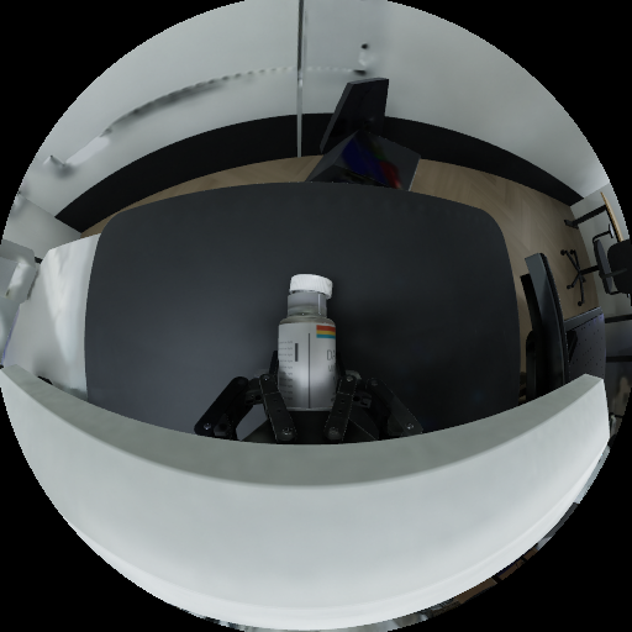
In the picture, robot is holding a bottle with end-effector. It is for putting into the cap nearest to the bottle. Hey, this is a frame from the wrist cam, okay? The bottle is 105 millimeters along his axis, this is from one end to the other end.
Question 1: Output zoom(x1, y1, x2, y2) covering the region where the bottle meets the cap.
zoom(210, 270, 380, 440)
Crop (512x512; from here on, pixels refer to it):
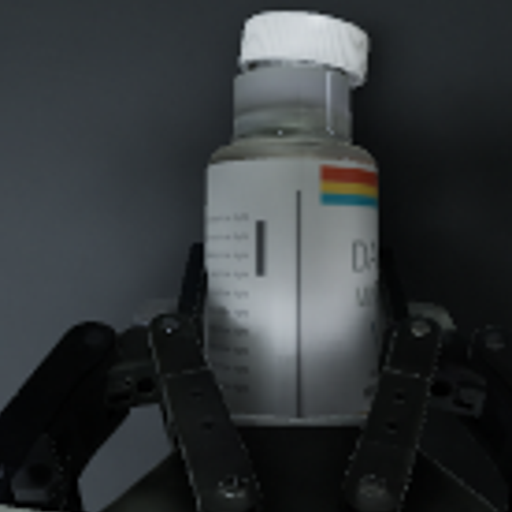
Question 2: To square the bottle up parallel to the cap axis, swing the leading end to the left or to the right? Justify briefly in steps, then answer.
Leading end at [292, 81]
50 mm back along its center line: [291, 249]
If it were straight, that would be at [270, 247]
The difference has a component of 20.9 px to the right
At about 3.39 px/mm, that's 20.9 / 3.39 = 6.2 mm
Its rear end leans asin(6.2 / 50) = 7° that way, so its leading end points to the left
Answer: right
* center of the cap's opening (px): [301, 74]
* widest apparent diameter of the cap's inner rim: 110 px
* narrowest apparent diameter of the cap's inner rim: 24 px
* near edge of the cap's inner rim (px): [303, 61]
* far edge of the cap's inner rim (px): [299, 85]
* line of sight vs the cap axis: 78°
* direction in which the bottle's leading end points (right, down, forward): [0.00, -0.99, 0.17]
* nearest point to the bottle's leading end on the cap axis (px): [299, 87]
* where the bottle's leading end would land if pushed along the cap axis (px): [294, 68]
